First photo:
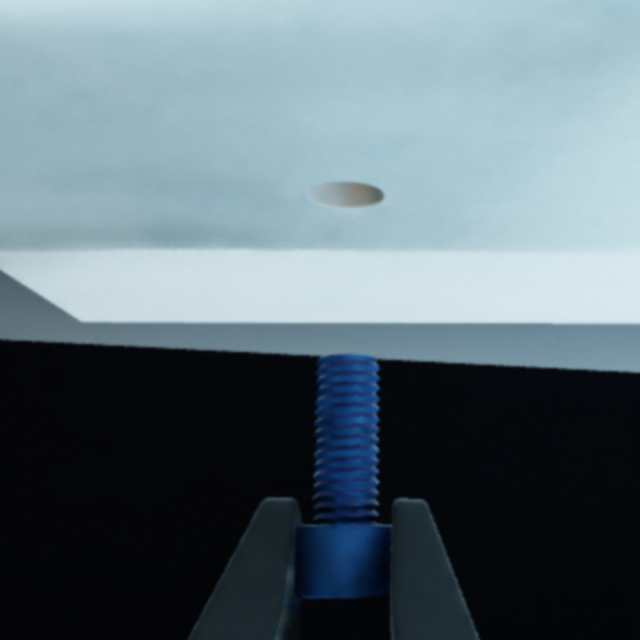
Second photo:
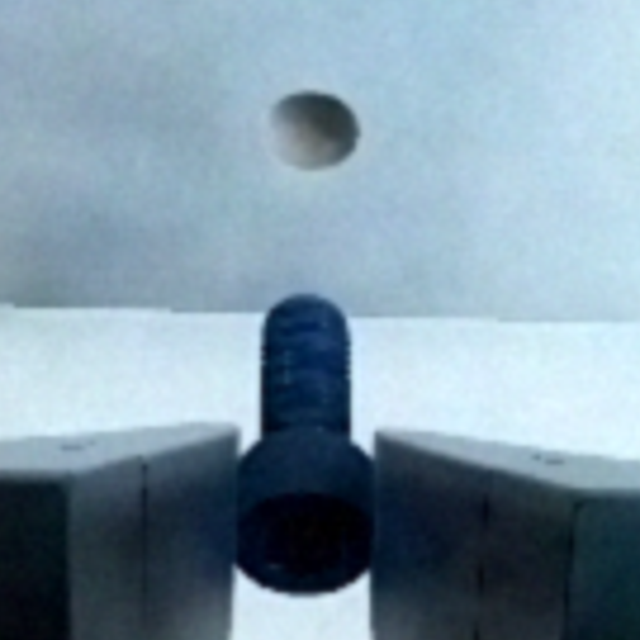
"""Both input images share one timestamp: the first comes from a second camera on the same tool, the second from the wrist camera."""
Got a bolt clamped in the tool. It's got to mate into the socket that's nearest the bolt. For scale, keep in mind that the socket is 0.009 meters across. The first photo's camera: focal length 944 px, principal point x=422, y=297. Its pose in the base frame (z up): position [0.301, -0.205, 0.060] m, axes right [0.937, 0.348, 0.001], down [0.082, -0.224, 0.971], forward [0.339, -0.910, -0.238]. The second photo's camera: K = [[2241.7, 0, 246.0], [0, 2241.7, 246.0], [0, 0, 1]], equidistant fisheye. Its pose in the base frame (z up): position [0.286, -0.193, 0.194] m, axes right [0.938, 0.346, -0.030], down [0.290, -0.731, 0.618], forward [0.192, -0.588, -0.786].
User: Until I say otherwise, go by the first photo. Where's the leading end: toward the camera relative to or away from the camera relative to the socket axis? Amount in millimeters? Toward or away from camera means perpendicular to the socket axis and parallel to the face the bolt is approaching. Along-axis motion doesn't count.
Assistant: Away, 8.8 mm

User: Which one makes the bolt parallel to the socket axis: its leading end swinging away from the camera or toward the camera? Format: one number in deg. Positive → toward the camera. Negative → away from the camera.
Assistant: 1

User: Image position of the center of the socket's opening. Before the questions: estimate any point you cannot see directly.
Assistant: x=345, y=196

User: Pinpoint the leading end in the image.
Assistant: x=347, y=360

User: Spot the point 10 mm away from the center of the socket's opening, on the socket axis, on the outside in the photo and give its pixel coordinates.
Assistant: x=344, y=276

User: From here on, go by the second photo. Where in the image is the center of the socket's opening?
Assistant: x=309, y=132

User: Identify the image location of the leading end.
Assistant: x=306, y=329

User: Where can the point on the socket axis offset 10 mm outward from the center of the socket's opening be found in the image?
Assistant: x=309, y=196

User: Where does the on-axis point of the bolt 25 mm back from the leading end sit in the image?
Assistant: x=304, y=522

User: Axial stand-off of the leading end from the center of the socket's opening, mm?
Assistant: 18.4 mm

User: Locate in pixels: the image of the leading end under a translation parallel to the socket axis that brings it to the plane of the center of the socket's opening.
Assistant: x=307, y=206

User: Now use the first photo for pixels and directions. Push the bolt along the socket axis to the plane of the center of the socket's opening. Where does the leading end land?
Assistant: x=350, y=219

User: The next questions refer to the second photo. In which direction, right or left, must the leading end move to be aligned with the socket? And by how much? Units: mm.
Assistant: Right, 0.1 mm

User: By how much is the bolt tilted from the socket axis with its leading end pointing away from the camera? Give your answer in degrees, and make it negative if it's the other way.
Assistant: 1
